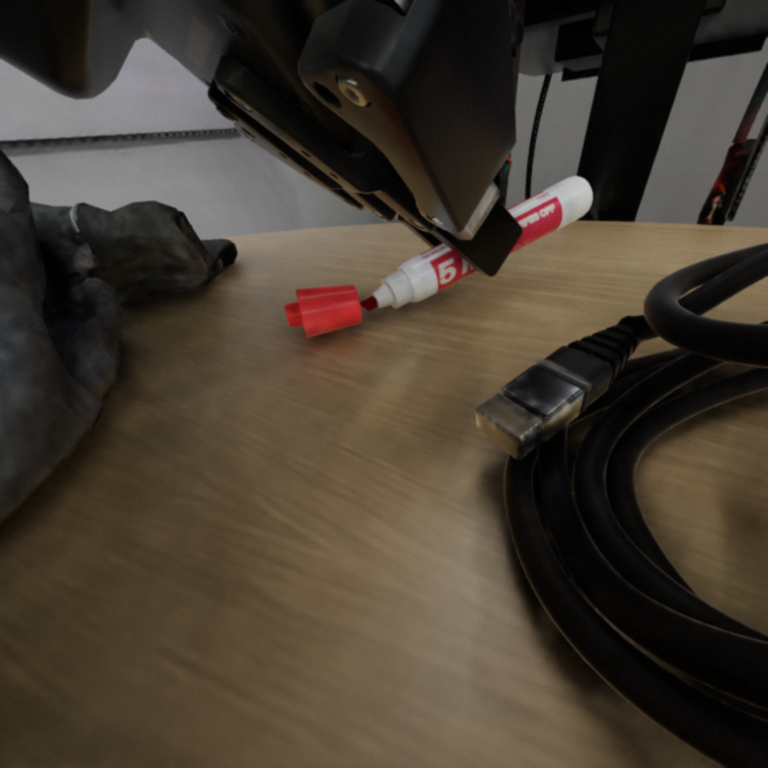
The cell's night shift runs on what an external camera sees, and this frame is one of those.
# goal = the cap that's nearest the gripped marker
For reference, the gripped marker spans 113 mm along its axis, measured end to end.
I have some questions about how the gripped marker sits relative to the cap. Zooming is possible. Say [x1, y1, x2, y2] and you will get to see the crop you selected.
[340, 260, 440, 360]
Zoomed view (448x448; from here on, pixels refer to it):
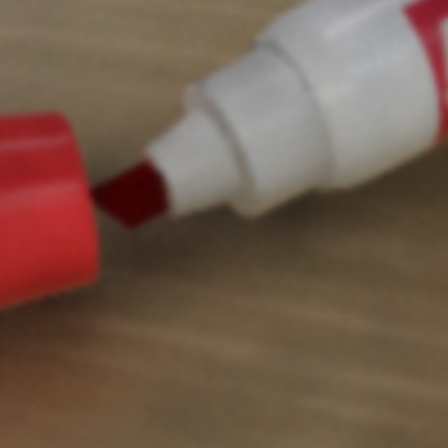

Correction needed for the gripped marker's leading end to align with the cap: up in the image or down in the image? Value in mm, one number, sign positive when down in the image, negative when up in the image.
-1.4

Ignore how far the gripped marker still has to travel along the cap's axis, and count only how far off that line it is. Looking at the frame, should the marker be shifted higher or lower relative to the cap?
Higher

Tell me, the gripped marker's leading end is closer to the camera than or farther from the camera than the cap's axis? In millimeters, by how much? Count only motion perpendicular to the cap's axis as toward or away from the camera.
Can't tell exactly from this view: probably between 7.0 mm closer and 4.0 mm farther. I'd look again from closer, or from another side.

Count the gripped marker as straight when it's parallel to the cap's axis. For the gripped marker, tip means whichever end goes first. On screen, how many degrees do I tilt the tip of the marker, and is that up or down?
15.6°, up

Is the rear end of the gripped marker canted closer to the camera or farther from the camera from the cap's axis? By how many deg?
farther, 3.5°

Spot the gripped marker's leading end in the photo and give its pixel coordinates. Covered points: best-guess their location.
[93, 210]

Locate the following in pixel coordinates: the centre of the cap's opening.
[76, 198]

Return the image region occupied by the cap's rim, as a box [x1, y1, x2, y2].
[57, 119, 96, 274]

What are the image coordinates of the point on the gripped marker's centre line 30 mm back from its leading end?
[376, 63]

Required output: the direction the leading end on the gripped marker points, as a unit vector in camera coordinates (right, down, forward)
[-0.85, 0.49, -0.17]

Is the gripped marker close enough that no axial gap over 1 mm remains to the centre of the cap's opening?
yes

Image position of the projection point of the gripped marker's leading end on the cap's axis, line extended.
[85, 196]

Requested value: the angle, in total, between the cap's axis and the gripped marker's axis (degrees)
16.0°
